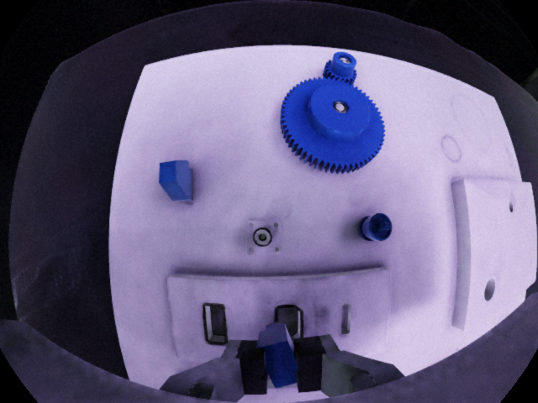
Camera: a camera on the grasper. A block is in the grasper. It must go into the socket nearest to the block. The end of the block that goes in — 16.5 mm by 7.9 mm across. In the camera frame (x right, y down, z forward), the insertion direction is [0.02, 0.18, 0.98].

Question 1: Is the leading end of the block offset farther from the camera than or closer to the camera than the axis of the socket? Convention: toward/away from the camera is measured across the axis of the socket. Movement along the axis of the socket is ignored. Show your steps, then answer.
Leading end at (279, 336), socket at (289, 326)
Gap along the axis ≈ 2.7 mm
Pushed straight in, it lands at (279, 334)
Its miss has a component of 6.8 px farther from the camera
Scale that way ≈ 1.75 px/mm
Offset = 6.8 / 1.75 = 3.9 mm
Final answer: Farther

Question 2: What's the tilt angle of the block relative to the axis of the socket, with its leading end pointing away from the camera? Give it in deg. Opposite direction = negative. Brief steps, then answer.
Leading end at (279, 336)
20 mm back along its center line: (280, 357)
If it were straight, that would be at (280, 357)
The difference has a component of 0.1 px farther from the camera
At about 1.97 px/mm, that's 0.1 / 1.97 = 0.1 mm
Its tail end leans asin(0.1 / 20) = 0° that way
Final answer: 0

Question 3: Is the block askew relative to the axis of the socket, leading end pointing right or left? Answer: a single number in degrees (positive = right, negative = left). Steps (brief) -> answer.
Leading end at (279, 336)
20 mm back along its center line: (280, 357)
If it were straight, that would be at (280, 357)
The difference has a component of 0.3 px left
At about 2.56 px/mm, that's 0.3 / 2.56 = 0.1 mm
Its tail end leans asin(0.1 / 20) = 0° that way
Final answer: 0

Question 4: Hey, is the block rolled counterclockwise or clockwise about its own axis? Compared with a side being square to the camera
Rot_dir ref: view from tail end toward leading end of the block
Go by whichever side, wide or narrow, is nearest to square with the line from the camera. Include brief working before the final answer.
Across its leading end, its midline runs from (271, 338) to (286, 334)
Square to the camera, that would run from (270, 337) to (287, 336)
So it's rolled about 17° counterclockwise
Final answer: Counterclockwise

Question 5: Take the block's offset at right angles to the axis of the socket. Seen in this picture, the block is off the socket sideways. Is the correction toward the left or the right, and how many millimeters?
Toward the right, 5.3 mm

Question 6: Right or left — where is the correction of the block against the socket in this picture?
Right

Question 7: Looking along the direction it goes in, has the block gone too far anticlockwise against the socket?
Yes

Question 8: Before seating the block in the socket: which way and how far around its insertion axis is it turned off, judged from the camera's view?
counterclockwise 18°

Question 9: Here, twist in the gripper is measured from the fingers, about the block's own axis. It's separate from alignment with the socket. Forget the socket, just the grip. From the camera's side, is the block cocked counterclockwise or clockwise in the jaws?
counterclockwise

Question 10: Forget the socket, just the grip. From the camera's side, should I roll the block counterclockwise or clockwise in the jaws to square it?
clockwise

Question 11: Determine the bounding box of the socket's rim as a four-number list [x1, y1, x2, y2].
[277, 307, 300, 343]

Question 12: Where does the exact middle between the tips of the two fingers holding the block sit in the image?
(280, 351)

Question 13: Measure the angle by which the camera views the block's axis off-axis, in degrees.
27°

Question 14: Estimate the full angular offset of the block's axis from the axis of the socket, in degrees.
0°
